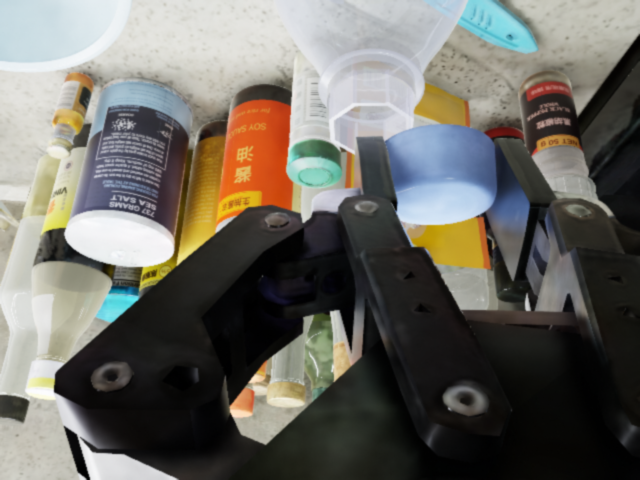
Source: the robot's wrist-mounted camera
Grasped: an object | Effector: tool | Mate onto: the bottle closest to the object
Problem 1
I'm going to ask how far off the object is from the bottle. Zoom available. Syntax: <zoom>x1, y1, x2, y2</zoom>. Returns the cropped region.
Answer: <zoom>260, 0, 600, 340</zoom>
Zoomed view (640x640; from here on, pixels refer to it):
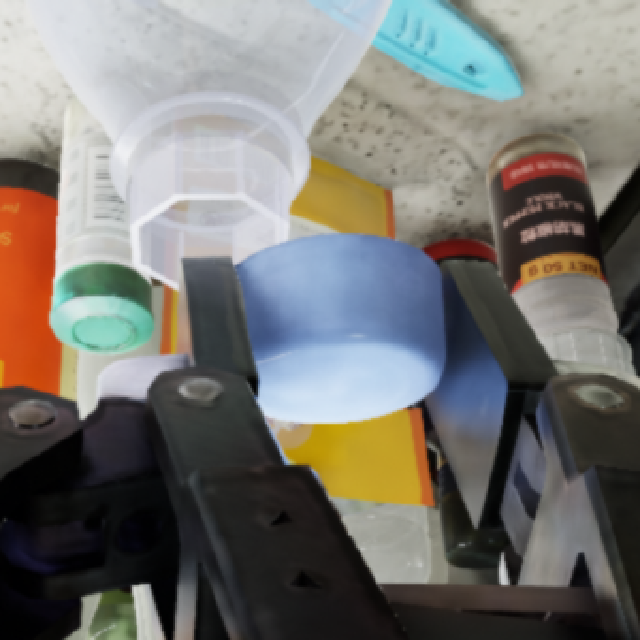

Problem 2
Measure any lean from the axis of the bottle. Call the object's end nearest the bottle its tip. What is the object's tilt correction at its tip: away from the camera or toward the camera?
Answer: The tip needs 7° away from the camera.

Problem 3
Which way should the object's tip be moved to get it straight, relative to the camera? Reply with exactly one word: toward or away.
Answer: away

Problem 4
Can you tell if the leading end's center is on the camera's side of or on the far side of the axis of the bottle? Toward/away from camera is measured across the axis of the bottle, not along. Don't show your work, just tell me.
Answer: camera's side

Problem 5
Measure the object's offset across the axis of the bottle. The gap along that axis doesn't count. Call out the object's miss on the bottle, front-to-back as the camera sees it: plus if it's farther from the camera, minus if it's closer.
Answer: -7.7 mm

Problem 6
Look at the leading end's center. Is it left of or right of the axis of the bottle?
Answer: right

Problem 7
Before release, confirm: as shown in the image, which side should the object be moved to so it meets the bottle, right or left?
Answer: Left
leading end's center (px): (328, 290)
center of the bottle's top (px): (208, 244)
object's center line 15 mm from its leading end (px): (333, 384)
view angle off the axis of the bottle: 52°
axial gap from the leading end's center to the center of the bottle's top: 15.5 mm
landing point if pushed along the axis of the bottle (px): (323, 206)
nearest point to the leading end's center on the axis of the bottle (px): (209, 325)
